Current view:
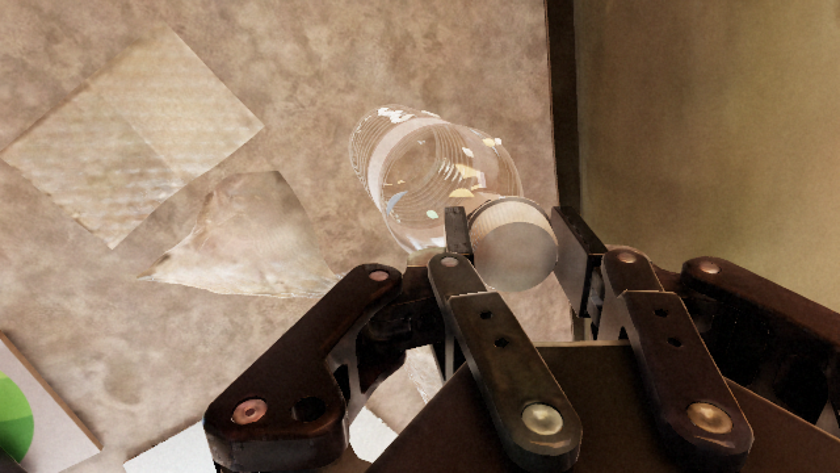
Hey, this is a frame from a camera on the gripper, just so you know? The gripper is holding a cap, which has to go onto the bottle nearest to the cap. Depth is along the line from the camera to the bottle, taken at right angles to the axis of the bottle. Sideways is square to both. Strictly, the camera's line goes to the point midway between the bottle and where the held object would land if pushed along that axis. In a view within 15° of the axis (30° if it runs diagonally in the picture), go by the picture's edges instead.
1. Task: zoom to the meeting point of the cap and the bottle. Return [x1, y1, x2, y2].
[450, 160, 600, 310]
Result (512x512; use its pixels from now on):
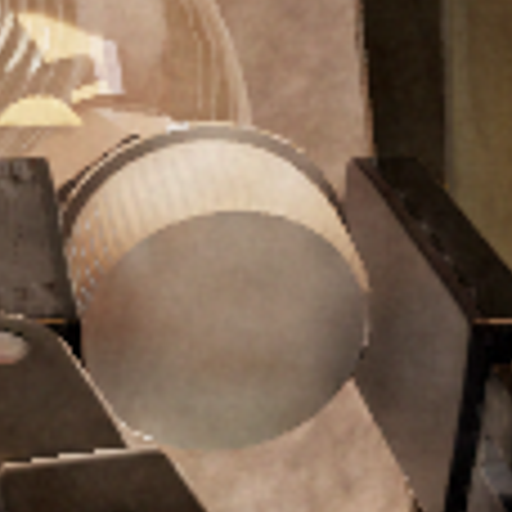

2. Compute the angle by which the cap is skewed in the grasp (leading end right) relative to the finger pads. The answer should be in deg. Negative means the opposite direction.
0

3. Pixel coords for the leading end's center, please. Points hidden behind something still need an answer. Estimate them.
(197, 257)

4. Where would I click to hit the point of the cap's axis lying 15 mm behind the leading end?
(222, 332)

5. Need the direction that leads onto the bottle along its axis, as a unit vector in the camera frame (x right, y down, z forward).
[-0.25, -0.33, 0.91]

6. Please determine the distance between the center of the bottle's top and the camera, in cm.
17.6 cm

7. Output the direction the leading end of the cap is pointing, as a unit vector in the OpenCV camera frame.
[0.00, -0.48, 0.88]

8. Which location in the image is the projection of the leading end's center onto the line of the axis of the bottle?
(173, 264)

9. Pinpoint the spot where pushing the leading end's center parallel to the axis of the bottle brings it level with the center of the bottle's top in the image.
(169, 236)
